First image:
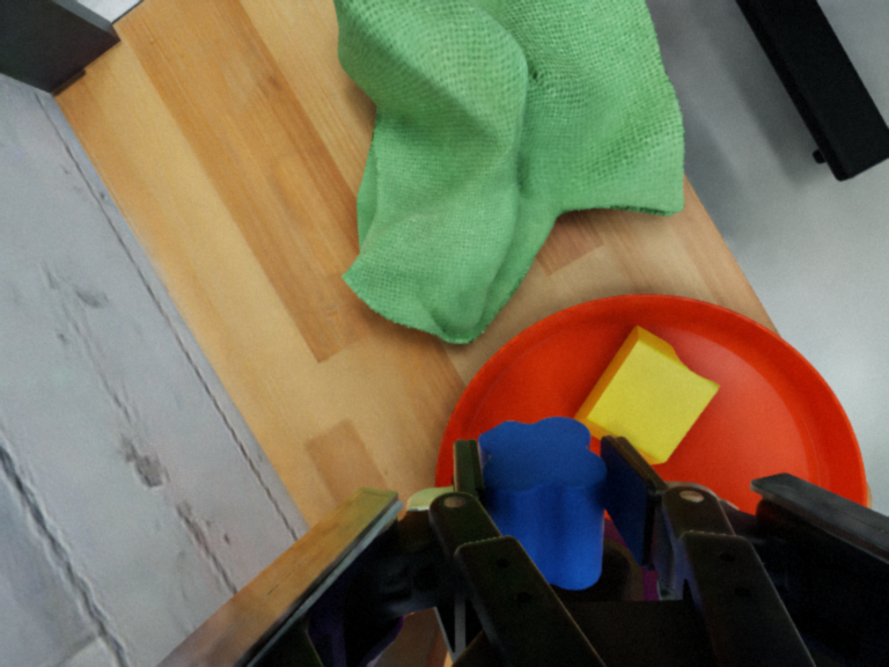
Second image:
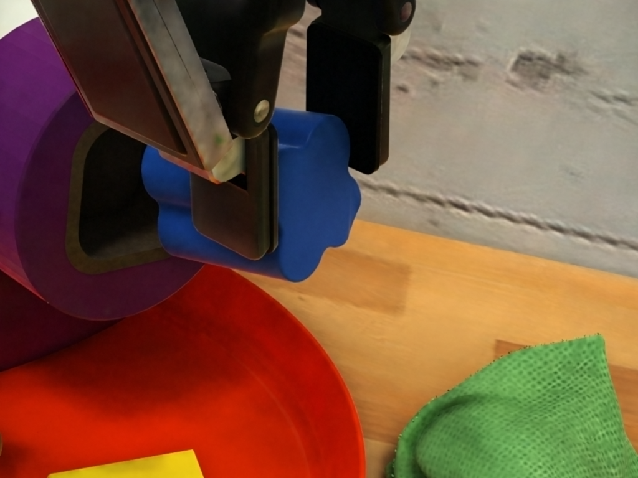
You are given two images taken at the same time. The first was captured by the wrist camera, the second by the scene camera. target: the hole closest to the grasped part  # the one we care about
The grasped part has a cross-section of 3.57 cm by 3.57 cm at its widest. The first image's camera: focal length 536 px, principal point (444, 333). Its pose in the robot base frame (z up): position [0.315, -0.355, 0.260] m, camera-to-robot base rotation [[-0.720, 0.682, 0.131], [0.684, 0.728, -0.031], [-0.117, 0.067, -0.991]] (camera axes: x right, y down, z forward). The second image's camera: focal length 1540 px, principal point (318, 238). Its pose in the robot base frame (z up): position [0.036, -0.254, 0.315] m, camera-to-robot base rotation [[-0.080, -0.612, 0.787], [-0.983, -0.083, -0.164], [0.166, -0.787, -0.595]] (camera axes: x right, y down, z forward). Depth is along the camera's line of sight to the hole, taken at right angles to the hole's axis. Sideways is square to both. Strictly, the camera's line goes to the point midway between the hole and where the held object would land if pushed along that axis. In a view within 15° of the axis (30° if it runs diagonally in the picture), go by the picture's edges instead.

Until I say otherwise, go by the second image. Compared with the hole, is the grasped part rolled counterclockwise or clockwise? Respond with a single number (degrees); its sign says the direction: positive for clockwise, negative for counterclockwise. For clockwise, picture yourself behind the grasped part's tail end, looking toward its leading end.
-18.5
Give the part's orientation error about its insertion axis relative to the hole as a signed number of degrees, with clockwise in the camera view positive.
-18.5°
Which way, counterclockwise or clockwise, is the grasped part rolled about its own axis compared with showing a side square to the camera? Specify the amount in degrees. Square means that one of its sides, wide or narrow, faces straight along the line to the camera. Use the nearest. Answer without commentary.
35.9° counterclockwise
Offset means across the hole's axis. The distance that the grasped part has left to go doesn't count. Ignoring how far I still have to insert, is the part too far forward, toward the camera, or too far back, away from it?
It's too far back.
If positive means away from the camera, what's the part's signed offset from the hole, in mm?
+9.1 mm
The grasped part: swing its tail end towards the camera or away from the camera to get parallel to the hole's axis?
Towards
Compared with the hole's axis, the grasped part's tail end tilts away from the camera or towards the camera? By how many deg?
2.6° away
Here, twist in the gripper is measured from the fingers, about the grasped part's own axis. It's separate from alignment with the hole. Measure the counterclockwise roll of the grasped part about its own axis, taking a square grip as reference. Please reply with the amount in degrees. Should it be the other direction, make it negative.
0.9
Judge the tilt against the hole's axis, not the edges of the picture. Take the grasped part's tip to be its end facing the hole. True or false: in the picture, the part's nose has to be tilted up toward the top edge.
True
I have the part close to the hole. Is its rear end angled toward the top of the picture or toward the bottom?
Top
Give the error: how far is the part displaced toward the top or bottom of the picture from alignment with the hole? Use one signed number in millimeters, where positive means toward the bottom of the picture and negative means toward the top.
-9.3 mm
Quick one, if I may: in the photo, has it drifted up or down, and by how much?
Up, 9.3 mm
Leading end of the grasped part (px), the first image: (539, 548)
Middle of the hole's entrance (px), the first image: (574, 567)
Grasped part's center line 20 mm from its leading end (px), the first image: (539, 501)
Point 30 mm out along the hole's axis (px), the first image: (593, 490)
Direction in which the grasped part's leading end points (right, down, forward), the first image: [0.08, 0.91, 0.41]
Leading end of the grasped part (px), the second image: (193, 176)
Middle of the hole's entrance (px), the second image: (140, 188)
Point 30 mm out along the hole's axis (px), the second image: (214, 230)
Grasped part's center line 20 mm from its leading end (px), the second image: (253, 187)
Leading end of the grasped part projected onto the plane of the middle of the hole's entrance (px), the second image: (180, 169)
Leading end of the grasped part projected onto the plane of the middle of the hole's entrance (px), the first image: (536, 562)
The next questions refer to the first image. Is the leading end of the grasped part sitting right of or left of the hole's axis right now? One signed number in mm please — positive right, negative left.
-12.4
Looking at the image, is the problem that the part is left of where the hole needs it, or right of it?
It's left of it.
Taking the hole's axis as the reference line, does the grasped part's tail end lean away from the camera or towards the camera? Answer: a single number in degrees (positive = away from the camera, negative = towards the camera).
-11.5
